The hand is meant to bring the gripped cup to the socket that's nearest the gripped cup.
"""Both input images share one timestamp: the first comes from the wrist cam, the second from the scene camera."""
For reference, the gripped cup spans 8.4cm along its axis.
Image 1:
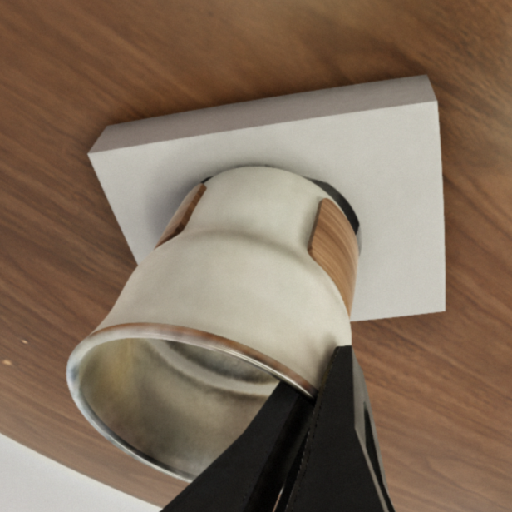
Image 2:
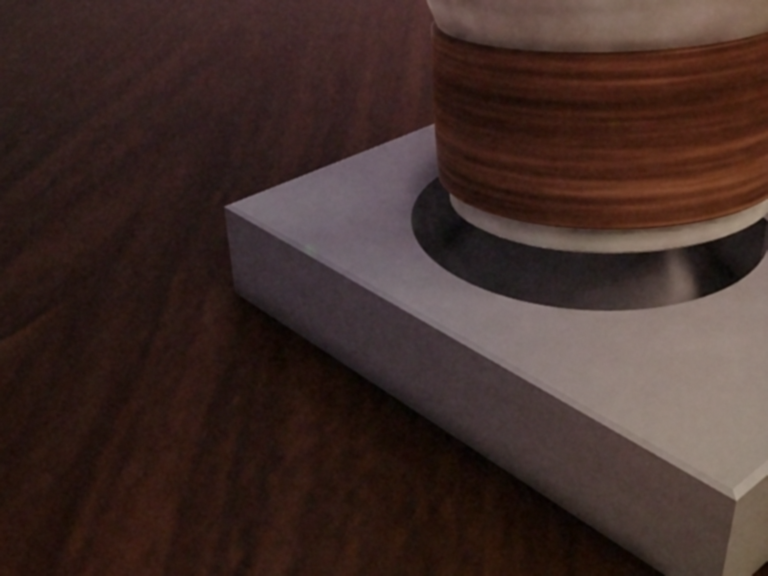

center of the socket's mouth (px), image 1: (268, 242)
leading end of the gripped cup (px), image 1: (267, 239)
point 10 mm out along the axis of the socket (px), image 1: (265, 260)
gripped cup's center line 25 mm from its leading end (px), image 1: (251, 284)
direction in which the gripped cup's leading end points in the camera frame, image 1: [0.24, -0.52, 0.82]
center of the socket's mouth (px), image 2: (586, 215)
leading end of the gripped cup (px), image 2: (607, 194)
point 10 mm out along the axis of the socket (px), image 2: (589, 171)
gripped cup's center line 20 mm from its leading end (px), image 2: (609, 98)
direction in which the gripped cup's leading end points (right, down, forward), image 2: [0.07, 0.90, 0.42]
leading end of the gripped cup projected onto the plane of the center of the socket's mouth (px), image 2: (605, 210)
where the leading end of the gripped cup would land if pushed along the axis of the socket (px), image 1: (268, 232)

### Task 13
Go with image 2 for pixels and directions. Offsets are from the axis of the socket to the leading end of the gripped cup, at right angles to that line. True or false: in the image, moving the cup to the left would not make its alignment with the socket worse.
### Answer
True

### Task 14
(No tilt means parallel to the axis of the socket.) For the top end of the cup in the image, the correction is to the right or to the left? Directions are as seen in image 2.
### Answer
right

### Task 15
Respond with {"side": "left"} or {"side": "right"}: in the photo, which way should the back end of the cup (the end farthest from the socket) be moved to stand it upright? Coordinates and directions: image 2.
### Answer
{"side": "right"}

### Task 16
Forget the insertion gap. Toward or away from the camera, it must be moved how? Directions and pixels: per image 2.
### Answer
Toward the camera

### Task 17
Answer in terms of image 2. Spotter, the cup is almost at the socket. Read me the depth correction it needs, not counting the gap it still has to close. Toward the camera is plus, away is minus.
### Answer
+3 mm

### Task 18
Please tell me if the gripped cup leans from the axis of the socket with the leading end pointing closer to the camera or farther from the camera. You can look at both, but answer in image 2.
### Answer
closer

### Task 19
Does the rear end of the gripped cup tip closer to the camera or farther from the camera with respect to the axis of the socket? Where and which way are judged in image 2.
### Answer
farther

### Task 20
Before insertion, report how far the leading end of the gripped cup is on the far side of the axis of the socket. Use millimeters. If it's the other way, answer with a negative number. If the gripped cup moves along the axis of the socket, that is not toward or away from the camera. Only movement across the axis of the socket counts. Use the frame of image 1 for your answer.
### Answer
-5

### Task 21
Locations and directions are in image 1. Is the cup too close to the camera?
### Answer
Yes.
